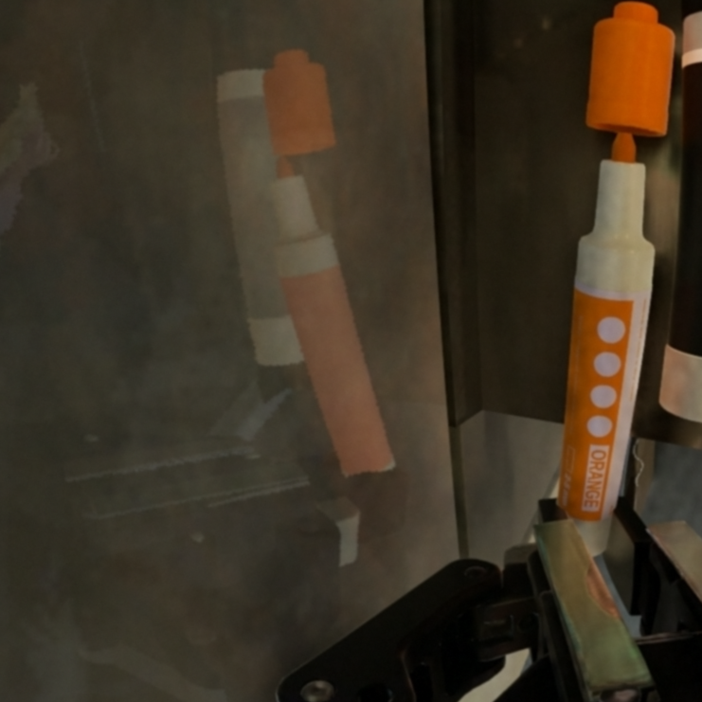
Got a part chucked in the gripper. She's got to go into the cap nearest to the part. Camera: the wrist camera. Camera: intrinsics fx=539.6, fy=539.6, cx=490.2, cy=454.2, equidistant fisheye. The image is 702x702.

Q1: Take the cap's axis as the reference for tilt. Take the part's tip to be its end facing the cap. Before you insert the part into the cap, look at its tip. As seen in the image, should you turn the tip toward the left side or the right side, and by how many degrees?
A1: The right side, 2 degrees
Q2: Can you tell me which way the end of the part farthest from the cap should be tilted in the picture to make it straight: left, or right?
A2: Left
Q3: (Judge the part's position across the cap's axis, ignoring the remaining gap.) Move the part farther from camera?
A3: Yes
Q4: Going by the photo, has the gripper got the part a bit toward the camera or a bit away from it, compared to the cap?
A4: A bit toward the camera, 9 mm.
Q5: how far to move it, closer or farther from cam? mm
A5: farther, 9 mm
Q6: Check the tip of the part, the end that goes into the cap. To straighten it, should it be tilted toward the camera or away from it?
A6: Away from it
